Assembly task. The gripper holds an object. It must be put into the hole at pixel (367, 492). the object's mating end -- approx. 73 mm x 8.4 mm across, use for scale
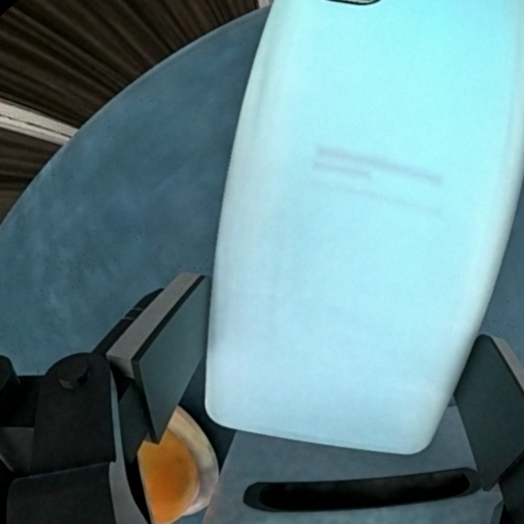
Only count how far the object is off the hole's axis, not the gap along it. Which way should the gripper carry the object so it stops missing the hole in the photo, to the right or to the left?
It should carry it to the right.
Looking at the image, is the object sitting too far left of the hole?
Yes
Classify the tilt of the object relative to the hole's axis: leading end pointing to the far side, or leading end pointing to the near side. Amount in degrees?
Far side, 5.3°
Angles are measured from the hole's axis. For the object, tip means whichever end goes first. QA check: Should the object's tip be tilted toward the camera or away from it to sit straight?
The tip should be tilted 5.3° toward the camera.
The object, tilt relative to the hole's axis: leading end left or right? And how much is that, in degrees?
Left, 13.3°
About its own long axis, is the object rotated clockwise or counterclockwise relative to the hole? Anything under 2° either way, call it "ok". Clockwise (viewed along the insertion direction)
ok
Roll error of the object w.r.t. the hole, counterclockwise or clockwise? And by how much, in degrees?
Clockwise, 0.6°
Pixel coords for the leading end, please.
(319, 440)
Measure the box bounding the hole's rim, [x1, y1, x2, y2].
[258, 470, 468, 510]
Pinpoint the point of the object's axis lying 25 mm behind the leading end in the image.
(335, 372)
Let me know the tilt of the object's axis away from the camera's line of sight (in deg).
50.2°
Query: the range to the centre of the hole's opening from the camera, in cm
12.0 cm
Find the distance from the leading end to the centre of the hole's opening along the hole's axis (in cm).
2.48 cm
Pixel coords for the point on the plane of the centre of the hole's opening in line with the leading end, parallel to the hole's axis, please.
(322, 496)
